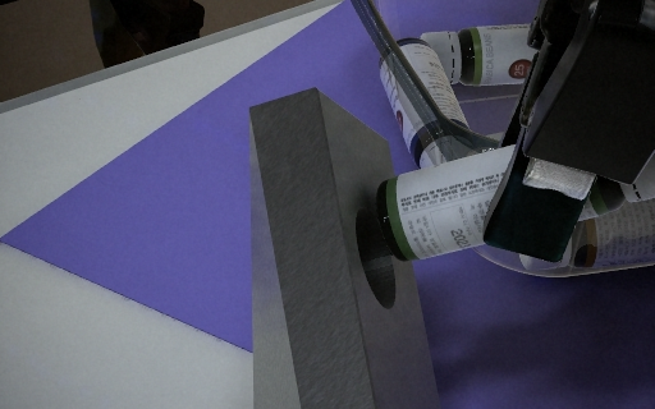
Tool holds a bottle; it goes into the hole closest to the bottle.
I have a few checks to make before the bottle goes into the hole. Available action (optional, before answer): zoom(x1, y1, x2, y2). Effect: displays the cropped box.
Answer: zoom(300, 50, 600, 350)
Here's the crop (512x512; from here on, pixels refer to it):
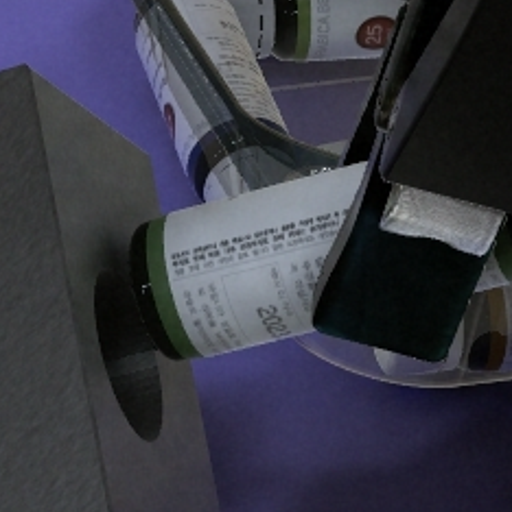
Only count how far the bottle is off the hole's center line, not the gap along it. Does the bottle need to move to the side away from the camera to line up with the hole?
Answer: No
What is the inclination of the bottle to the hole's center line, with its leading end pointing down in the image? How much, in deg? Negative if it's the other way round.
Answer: -1
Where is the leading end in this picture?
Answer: (150, 294)
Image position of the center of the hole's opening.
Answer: (129, 354)
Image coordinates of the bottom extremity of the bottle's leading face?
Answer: (168, 362)
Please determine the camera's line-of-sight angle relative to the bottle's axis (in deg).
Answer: 74°
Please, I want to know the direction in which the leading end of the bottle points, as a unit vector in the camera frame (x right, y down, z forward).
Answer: [-0.92, 0.24, 0.31]
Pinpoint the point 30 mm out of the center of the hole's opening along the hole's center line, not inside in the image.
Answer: (310, 305)
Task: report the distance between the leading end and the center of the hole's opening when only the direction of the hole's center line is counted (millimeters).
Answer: 1.9 mm
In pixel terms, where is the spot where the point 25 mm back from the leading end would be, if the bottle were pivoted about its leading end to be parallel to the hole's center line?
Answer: (297, 254)
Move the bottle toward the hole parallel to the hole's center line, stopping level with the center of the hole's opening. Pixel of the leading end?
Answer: (139, 297)
